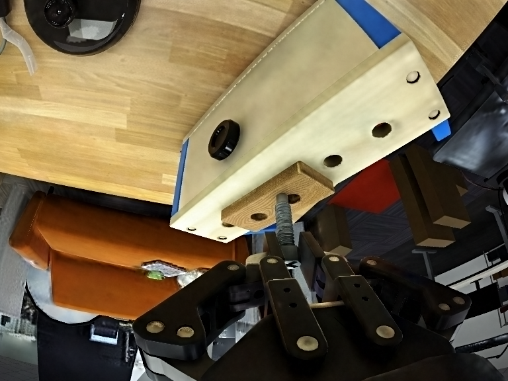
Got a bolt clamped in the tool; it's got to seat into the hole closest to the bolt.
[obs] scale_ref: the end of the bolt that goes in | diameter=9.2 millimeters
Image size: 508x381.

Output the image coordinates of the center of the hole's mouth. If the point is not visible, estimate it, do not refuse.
(291, 199)

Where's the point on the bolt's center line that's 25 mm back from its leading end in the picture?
(284, 226)

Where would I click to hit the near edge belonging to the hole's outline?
(291, 194)

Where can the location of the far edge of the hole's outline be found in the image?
(292, 203)

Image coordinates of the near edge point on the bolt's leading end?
(281, 192)

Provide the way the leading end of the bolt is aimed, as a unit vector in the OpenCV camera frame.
[-0.02, -0.81, 0.58]

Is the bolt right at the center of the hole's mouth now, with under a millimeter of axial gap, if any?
Yes

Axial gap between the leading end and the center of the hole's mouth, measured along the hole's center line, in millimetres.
0.4 mm

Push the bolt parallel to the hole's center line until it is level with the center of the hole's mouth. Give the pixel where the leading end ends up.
(281, 195)

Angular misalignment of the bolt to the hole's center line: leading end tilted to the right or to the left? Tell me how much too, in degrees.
0 deg

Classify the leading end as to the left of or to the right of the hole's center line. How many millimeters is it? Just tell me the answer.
7.1 mm left

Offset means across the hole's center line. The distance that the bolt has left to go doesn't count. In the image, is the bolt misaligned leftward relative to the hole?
Yes

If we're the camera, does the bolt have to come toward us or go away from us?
away from us

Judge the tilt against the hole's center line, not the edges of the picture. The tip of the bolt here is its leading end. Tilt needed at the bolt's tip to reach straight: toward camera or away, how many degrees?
Toward, 3°

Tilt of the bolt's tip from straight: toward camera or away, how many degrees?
Away, 3°
